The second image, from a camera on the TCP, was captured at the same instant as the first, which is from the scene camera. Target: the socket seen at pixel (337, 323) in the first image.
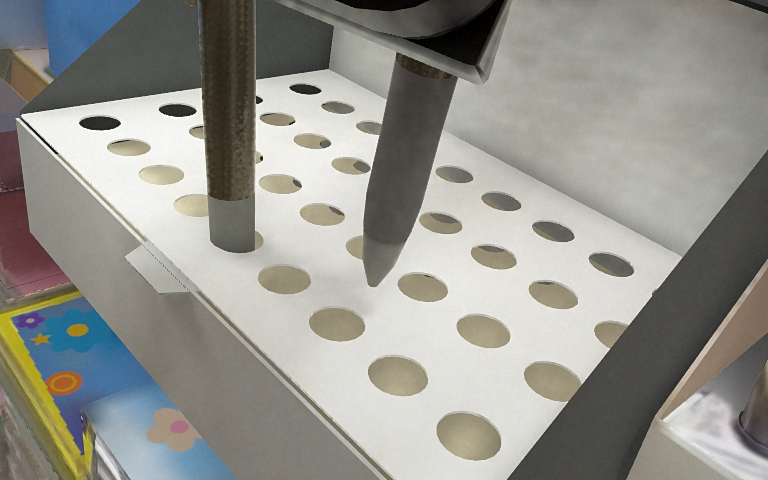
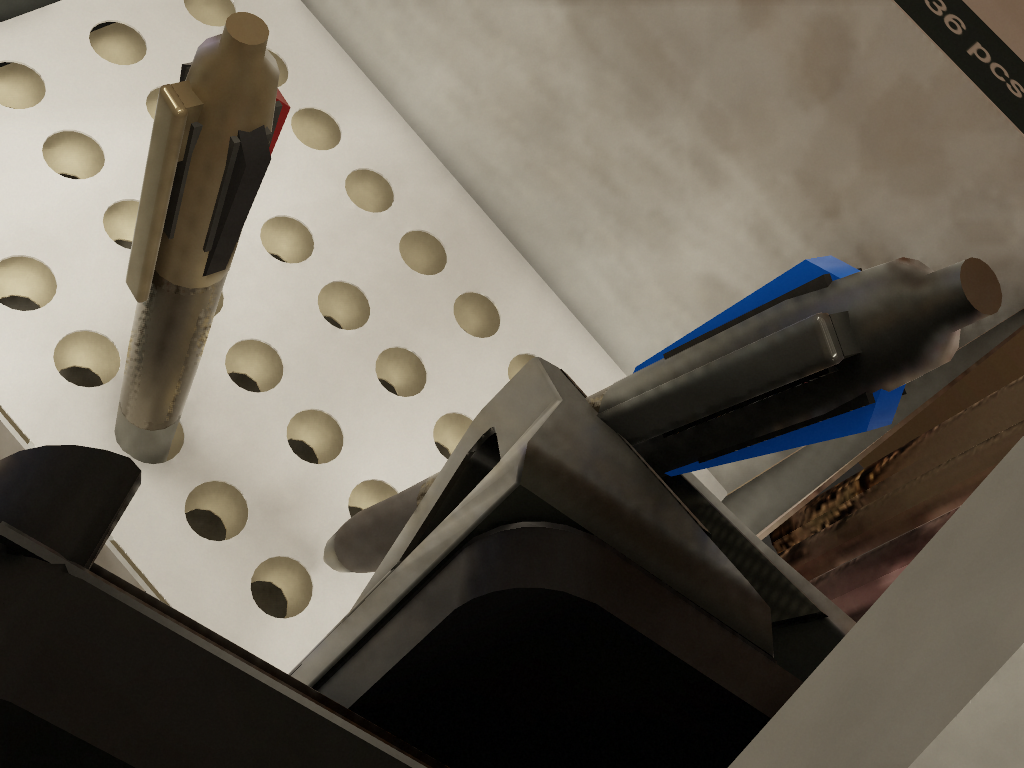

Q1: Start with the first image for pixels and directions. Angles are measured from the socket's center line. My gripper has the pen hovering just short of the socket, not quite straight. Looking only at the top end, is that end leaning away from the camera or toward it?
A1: Toward the camera.
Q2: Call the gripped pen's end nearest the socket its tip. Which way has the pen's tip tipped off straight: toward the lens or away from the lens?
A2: Away from the lens, by 7°.
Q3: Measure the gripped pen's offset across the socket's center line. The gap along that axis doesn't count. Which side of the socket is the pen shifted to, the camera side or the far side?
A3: The far side, 3.6 mm.
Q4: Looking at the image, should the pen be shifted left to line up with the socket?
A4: Yes
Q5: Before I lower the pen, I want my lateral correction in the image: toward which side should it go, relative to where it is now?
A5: The left.
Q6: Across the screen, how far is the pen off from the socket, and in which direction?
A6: 6.1 mm to the right
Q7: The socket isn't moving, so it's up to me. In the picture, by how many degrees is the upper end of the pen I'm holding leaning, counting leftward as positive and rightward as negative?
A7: -3°
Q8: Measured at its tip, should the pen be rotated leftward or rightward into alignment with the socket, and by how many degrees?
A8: Rightward, 3°
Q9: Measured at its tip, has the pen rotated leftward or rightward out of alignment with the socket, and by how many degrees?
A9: Leftward, 3°
